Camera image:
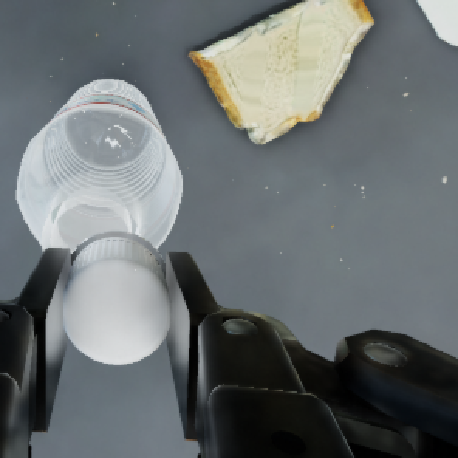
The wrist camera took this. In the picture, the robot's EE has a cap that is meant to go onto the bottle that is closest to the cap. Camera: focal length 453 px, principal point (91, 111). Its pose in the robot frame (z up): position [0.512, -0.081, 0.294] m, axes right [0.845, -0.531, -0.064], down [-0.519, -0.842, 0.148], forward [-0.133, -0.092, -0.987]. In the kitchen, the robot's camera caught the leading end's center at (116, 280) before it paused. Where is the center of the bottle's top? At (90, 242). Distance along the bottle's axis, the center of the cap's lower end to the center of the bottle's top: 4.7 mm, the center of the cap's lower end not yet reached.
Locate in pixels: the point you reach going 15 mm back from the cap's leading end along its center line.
(115, 310)
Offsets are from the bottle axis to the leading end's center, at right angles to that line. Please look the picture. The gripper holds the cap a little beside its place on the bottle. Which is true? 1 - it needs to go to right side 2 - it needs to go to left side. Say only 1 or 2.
2
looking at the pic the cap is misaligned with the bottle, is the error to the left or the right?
to the right
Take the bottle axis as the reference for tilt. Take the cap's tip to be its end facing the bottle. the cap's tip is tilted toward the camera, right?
no
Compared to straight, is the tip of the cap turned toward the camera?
No
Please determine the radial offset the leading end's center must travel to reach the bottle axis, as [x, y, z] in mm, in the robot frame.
[-1.6, 10.6, 0.0]
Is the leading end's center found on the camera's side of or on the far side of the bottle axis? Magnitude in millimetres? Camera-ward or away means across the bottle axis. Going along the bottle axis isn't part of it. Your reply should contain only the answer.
far side, 7.6 mm
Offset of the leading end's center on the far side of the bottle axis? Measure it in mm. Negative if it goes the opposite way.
+7.6
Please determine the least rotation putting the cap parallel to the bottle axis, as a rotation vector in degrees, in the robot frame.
[3, -2, 0]
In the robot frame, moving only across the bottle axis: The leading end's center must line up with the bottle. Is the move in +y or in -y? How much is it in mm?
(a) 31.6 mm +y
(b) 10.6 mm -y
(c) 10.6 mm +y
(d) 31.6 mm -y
c
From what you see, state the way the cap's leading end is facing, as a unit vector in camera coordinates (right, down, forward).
[0.06, -0.08, 0.99]
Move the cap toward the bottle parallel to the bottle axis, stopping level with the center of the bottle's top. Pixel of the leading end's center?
(116, 271)
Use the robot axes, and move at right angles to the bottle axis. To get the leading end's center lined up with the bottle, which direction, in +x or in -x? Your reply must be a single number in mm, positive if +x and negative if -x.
-1.6
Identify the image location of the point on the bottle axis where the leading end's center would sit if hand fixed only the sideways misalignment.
(89, 250)
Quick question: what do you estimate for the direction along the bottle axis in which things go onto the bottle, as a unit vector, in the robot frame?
[0.00, 0.00, -1.00]
